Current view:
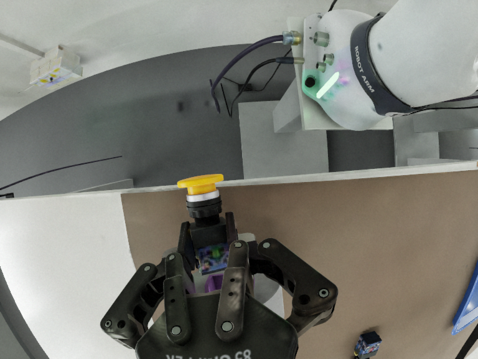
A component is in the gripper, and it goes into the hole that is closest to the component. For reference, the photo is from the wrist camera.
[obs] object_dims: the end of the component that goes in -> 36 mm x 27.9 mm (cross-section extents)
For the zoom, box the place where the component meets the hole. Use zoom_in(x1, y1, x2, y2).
zoom_in(130, 140, 310, 320)
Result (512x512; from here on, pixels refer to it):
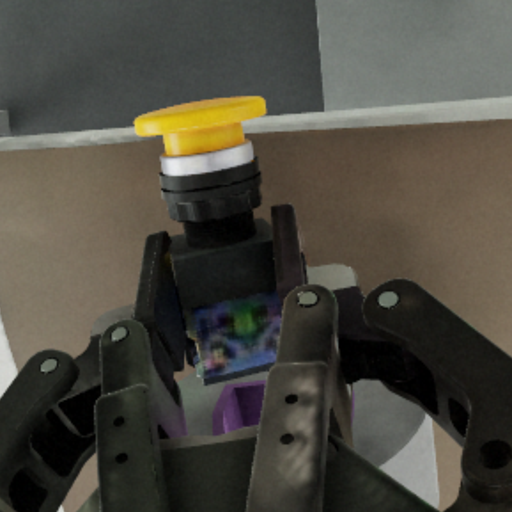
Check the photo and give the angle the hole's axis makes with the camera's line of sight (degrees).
58
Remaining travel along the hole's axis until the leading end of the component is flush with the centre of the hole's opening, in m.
0.0208 m
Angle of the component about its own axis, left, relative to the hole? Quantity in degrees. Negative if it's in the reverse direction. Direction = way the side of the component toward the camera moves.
-16
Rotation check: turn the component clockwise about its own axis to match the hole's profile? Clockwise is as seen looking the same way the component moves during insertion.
Yes
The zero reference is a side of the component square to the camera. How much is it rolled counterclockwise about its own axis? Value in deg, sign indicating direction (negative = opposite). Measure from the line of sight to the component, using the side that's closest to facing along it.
+7
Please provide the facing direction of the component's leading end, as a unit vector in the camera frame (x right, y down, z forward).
[0.15, 0.99, 0.08]
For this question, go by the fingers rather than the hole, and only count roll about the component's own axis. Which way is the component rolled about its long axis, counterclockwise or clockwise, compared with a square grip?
Counterclockwise
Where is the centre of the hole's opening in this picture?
(282, 405)
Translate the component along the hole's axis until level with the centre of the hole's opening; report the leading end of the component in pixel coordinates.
(258, 410)
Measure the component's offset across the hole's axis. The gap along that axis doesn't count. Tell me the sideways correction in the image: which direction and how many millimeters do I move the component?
Right, 8.0 mm
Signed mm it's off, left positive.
8.0 mm
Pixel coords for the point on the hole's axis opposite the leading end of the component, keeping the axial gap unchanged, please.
(270, 350)
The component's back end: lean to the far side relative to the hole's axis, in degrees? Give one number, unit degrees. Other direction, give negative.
+1
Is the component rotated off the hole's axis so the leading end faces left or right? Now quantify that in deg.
1° left
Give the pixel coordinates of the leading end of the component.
(245, 355)
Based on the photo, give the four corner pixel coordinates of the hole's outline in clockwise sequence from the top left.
(227, 388), (339, 372), (347, 422), (218, 439)
